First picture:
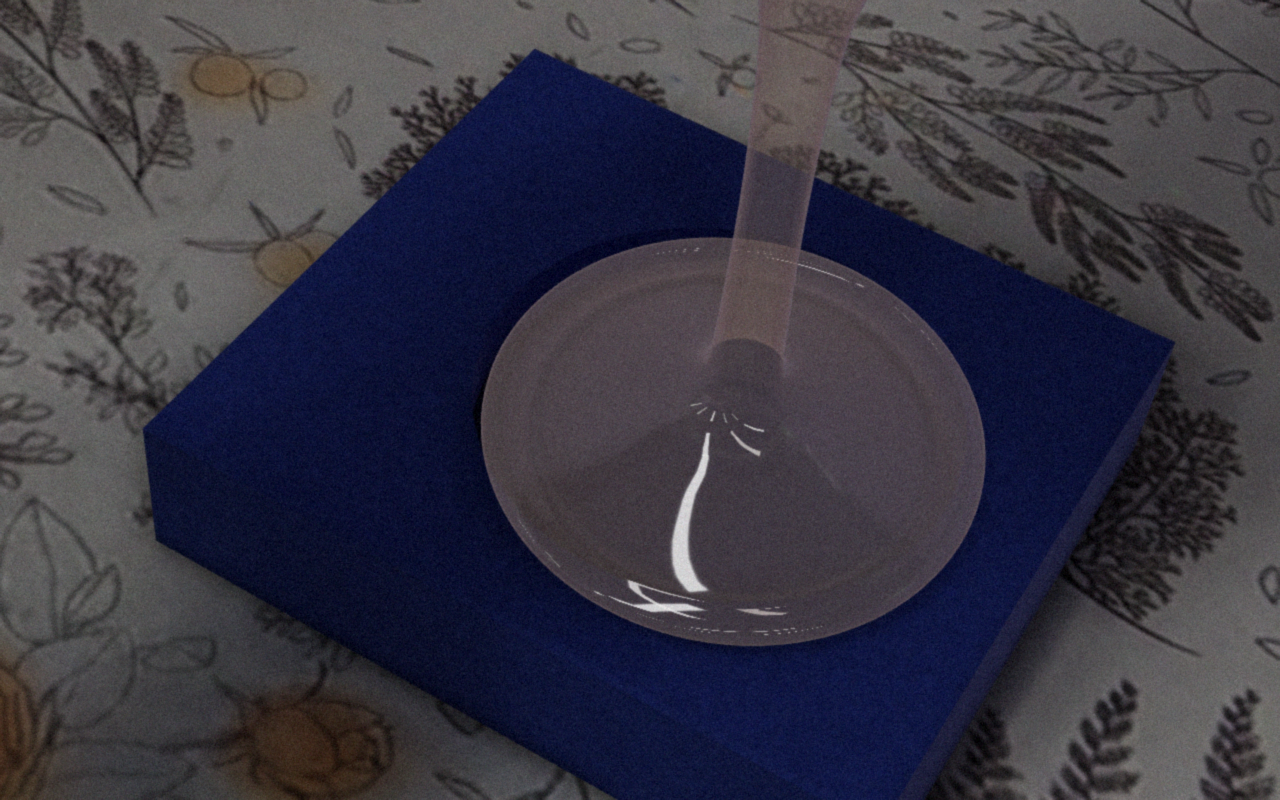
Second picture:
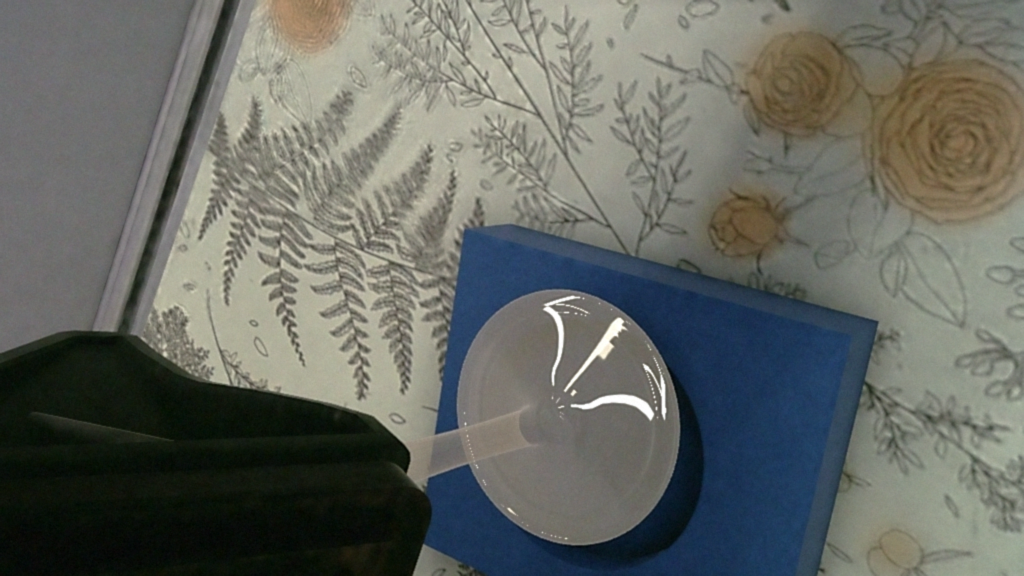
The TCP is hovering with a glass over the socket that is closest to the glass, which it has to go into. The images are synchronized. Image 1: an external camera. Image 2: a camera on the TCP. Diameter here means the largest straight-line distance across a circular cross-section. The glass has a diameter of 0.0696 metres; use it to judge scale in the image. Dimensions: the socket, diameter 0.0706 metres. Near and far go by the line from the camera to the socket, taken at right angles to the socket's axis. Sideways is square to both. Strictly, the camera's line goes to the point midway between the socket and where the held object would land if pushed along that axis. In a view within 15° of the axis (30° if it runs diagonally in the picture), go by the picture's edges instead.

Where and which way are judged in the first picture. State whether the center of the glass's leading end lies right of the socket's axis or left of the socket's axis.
Right
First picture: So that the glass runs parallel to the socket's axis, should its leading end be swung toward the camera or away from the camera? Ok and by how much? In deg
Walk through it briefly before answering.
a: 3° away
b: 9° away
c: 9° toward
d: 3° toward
If it were straight, the glass would be seen about 41° from end-on
It's seen about 38° from end-on
Its back end leans 41 - 38 = 3° toward the camera, so its leading end points away from the camera
=> d
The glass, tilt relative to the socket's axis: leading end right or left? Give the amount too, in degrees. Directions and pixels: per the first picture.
0°
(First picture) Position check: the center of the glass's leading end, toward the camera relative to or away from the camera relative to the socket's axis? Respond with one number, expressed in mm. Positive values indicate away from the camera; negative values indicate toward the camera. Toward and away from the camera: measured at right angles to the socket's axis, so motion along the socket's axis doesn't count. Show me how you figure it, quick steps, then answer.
The first picture: leading end at (733, 435), socket at (720, 401)
The second picture: leading end at (564, 416), socket at (583, 445)
Let g be the gap along the axis, d the offset away from the first picture's camera, and s the offset to the right in the first picture
s ≈ 2.6 mm
In the first picture it looks -4.3 mm out along the axis: 0.67 g + 0.74 d = -4.3
In the second picture it looks -9.3 mm across the axis (down is positive): 0.94 d - 0.33 s = -9.3
Solving: g = 3.5 mm, d = -9.0 mm
=> -9.0
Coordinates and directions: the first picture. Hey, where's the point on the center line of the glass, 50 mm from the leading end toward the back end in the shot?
(776, 185)
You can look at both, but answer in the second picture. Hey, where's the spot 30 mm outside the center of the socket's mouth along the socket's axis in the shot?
(525, 473)
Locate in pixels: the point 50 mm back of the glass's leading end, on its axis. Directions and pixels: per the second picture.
(455, 448)
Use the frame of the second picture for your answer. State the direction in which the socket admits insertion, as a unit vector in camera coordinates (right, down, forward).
[0.55, -0.11, 0.83]
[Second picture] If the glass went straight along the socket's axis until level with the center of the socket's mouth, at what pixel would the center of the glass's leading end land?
(570, 413)
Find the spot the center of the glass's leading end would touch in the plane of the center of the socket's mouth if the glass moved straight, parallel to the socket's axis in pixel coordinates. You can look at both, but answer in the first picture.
(730, 451)
